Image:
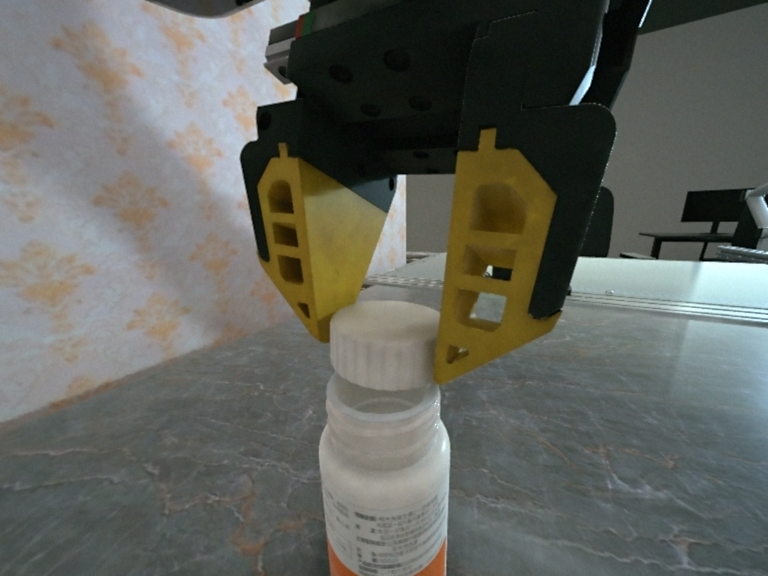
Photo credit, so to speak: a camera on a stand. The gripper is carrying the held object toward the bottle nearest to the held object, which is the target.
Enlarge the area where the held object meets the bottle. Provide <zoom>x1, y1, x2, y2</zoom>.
<zoom>280, 300, 480, 500</zoom>
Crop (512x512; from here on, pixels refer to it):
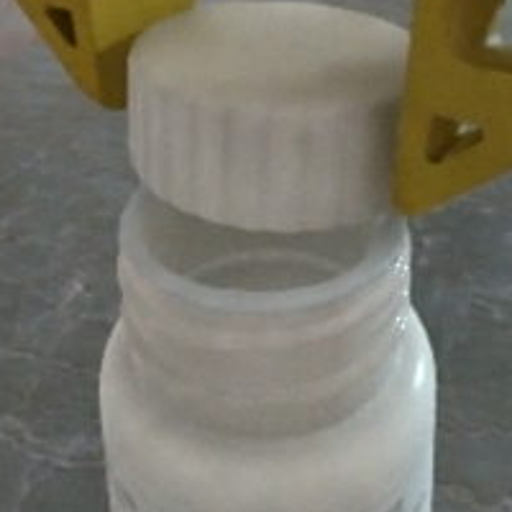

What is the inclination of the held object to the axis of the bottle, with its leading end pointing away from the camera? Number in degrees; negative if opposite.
1
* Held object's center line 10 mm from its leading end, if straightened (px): [277, 76]
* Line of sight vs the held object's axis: 61°
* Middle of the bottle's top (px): [262, 207]
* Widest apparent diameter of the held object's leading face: 298 px
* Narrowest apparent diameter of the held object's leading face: 150 px

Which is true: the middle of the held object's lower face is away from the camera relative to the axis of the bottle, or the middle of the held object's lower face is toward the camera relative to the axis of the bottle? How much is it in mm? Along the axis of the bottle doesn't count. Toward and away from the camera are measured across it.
Away, 12 mm

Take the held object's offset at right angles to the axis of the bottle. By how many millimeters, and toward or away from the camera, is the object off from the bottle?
12 mm away from the camera.
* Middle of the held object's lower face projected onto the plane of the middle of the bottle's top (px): [278, 159]

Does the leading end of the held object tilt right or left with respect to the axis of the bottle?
Left
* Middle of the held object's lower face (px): [278, 142]
